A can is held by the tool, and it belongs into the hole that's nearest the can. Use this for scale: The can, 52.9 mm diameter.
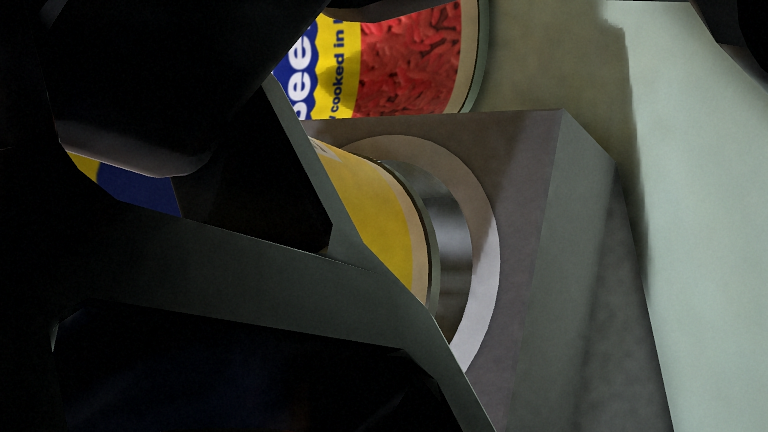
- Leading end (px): [327, 284]
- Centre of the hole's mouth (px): [357, 281]
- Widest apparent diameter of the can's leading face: 269 px
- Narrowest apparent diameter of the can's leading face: 204 px
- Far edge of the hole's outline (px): [273, 245]
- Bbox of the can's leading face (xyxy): [232, 154, 440, 421]
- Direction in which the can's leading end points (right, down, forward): [0.59, 0.19, 0.79]
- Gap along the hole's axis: 8 mm
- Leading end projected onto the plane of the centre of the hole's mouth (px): [351, 294]
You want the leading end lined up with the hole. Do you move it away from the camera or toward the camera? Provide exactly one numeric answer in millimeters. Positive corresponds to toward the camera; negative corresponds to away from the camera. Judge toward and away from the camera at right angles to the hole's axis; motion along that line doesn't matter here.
0
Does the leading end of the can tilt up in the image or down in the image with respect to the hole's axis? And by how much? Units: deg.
Up, 7 deg
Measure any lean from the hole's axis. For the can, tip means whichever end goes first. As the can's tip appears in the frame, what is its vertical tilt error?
Tip tilted up
